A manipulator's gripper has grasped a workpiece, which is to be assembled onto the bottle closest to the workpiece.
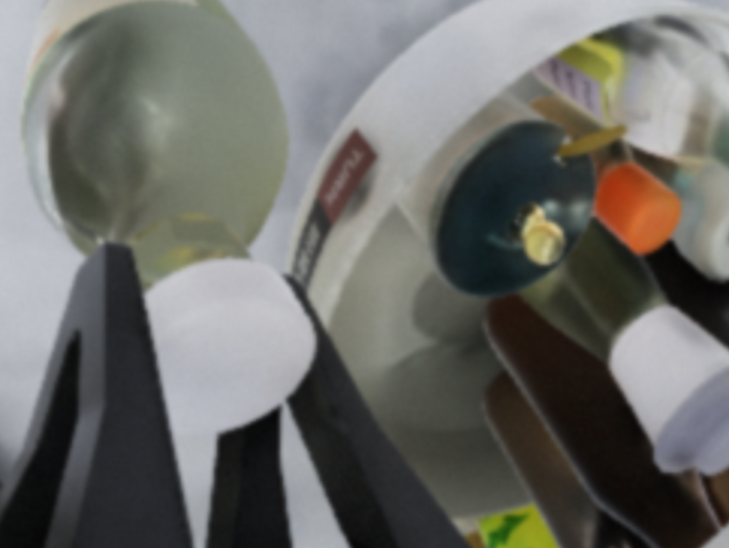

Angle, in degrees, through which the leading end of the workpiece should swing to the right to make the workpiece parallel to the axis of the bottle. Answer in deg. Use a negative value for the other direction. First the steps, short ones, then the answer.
Leading end at (207, 328)
10 mm back along its center line: (225, 369)
If it were straight, that would be at (216, 367)
The difference has a component of 7.8 px to the right
At about 6.26 px/mm, that's 7.8 / 6.26 = 1.2 mm
Its tail end leans asin(1.2 / 10) = 7° that way, so its leading end points to the left
=> 7
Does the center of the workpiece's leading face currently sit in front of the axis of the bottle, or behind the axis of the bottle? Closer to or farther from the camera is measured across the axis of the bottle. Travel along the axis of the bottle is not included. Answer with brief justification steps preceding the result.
Leading end at (207, 328), bottle at (191, 296)
Gap along the axis ≈ 12.4 mm
Pushed straight on, it lands at (196, 285)
Its miss has a component of 9.3 px toward the viewer
Scale that way ≈ 4.26 px/mm
Offset = 9.3 / 4.26 = 2.2 mm
=> In front
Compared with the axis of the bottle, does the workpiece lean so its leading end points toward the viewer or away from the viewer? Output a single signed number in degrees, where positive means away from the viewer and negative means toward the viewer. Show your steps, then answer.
If it were straight, the workpiece would be seen about 41° from end-on
It's seen about 47° from end-on
Its tail end leans 47 - 41 = 6° away from the viewer, so its leading end points toward the viewer
=> -6
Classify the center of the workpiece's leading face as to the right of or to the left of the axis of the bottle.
Right
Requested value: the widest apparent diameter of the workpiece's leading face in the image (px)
182 px
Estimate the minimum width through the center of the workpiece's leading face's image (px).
124 px
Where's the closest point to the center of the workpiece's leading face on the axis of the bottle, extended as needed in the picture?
(201, 339)
